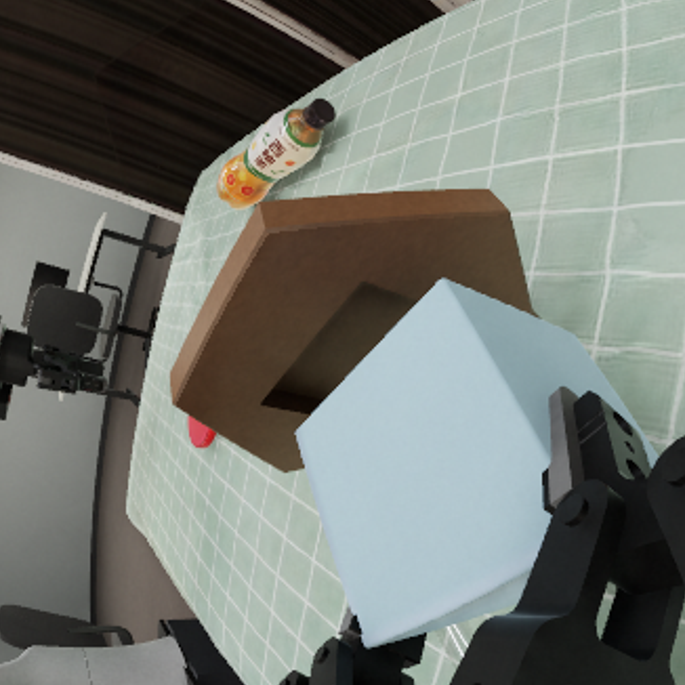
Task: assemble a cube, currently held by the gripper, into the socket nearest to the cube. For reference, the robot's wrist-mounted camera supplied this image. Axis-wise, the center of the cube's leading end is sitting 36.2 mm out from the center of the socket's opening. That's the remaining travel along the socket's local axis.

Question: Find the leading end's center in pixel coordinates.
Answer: [439, 383]

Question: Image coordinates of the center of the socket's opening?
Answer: [374, 368]

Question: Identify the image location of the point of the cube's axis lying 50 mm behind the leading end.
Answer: [508, 524]

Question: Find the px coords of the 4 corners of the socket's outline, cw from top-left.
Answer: [352, 276], [488, 327], [391, 428], [257, 410]

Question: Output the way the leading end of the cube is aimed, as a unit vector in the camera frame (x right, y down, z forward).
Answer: [-0.36, -0.73, 0.58]

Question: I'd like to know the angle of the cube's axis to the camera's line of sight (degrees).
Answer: 60 degrees

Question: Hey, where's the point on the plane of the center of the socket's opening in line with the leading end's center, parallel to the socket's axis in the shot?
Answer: [399, 308]

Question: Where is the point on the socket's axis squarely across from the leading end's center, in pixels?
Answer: [406, 441]

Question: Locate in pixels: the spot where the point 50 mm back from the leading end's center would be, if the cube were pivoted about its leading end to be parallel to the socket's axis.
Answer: [511, 522]

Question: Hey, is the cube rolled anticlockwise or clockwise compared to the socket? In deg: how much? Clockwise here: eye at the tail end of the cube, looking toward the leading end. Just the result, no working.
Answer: Anticlockwise, 1 degree

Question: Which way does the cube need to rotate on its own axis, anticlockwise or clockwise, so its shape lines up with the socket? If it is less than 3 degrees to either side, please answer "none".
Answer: none

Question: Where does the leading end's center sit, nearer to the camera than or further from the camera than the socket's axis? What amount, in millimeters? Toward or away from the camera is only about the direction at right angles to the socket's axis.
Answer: Nearer, 26.5 mm

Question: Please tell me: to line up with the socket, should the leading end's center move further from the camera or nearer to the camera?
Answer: Further

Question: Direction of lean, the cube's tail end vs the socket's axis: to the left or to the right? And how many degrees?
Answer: Left, 1 degree

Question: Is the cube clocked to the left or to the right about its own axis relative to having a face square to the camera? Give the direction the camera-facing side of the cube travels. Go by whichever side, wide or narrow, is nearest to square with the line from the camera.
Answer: Left
